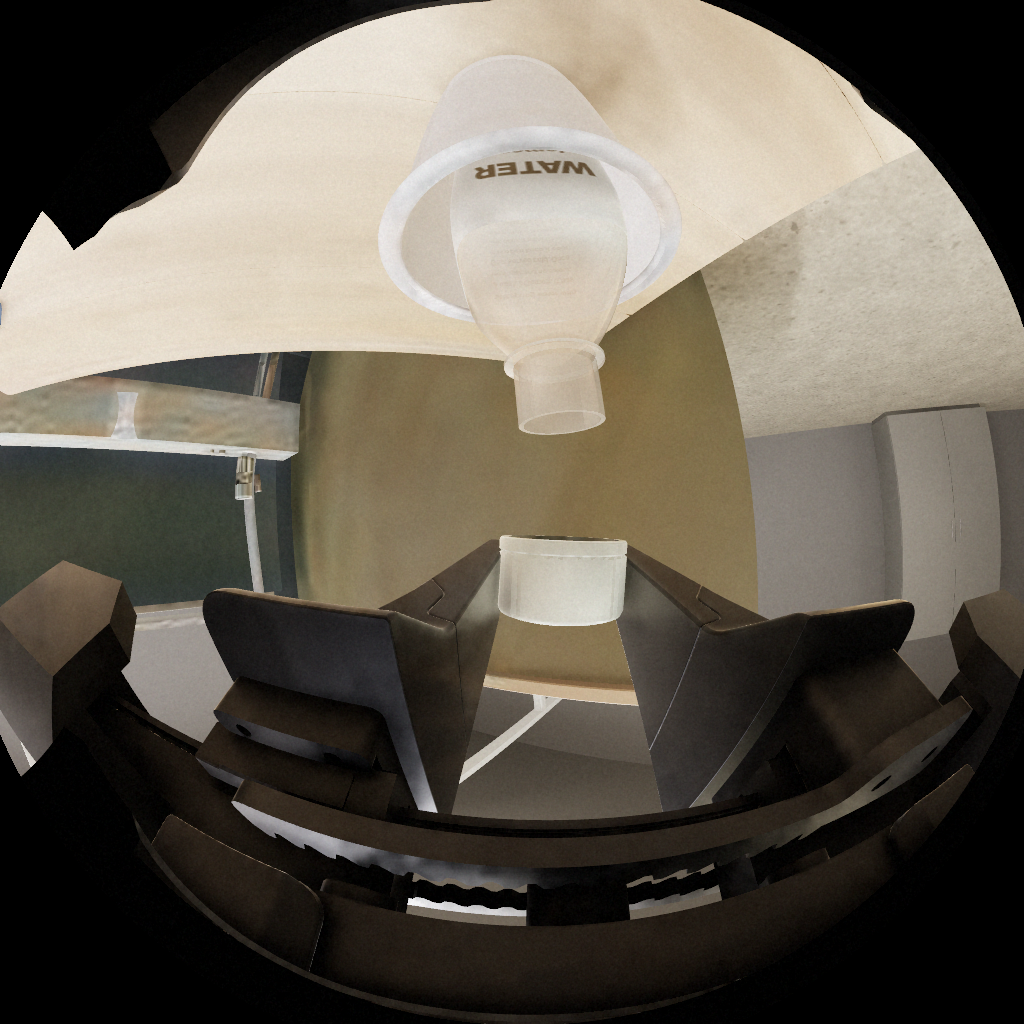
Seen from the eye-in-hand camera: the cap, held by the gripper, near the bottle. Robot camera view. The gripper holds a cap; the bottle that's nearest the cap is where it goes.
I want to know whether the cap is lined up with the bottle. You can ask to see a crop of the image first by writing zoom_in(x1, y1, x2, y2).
zoom_in(430, 340, 780, 690)
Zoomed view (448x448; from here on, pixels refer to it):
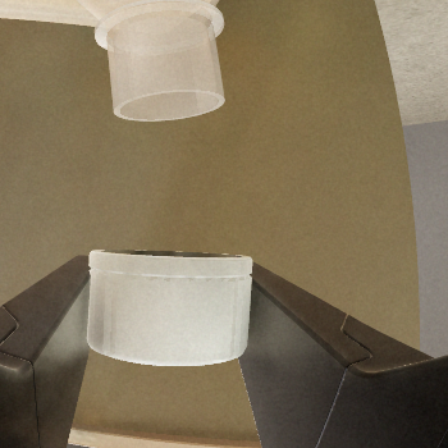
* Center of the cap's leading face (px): (171, 253)
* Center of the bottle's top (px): (169, 107)
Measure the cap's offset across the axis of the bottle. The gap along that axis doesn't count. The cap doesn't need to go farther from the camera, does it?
Yes, it does.
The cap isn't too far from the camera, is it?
No, it isn't.
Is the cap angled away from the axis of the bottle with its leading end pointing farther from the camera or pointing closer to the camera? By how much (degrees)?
1° closer
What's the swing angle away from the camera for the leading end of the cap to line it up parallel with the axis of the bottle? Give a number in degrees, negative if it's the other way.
1
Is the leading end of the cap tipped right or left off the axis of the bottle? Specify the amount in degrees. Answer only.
7° right
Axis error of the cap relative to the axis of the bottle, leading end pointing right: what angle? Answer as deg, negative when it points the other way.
7
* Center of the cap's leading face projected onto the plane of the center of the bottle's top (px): (155, 98)
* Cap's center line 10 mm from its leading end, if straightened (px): (175, 303)
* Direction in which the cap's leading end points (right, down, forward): [0.04, -1.00, 0.03]
